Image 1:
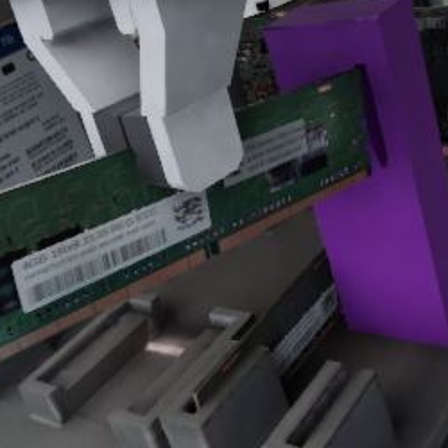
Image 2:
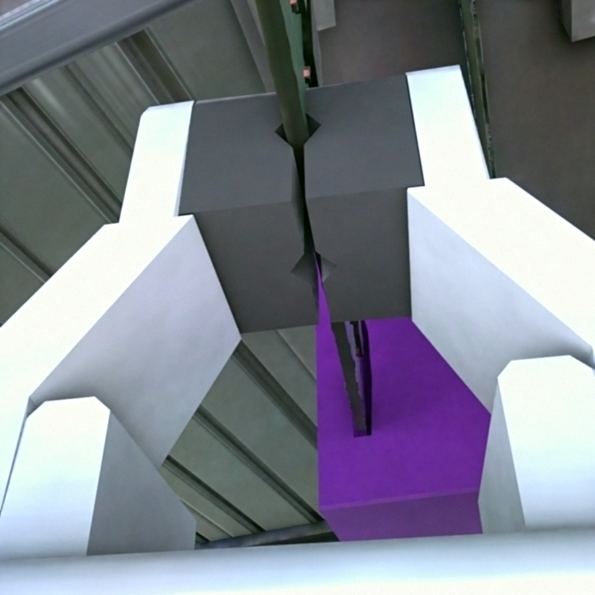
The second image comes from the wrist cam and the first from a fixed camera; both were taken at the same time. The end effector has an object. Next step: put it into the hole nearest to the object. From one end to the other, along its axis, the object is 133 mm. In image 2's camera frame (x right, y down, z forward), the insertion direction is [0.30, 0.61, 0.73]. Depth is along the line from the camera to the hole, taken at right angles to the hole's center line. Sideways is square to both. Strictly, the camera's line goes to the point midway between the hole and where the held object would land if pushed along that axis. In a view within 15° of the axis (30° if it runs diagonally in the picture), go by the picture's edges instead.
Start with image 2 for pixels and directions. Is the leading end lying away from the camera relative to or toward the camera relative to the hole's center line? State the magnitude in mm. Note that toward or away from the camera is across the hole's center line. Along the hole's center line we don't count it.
Toward, 0.4 mm

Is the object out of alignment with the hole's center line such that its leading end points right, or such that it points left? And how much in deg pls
Left, 5 degrees

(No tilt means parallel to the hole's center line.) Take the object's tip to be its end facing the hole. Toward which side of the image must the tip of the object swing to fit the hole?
Right

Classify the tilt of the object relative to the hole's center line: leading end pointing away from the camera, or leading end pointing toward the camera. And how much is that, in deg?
Away, 12 degrees

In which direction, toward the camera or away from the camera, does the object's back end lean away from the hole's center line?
Toward

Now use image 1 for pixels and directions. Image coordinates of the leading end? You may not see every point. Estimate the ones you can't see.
[363, 122]

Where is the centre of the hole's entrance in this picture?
[371, 117]

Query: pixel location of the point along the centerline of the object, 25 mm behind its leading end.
[304, 147]

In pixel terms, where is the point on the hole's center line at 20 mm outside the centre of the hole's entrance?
[337, 149]

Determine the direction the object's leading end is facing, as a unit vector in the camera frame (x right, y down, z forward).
[0.72, -0.29, 0.63]

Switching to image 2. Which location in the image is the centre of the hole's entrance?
[359, 363]

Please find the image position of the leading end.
[355, 353]

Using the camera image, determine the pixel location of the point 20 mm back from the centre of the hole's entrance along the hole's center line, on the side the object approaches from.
[333, 301]

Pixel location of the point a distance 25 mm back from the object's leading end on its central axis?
[343, 288]

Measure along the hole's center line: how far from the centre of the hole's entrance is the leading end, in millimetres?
4.1 mm

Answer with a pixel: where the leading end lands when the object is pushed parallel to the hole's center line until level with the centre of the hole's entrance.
[360, 364]

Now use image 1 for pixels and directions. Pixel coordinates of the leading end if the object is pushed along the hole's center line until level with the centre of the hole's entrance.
[370, 116]
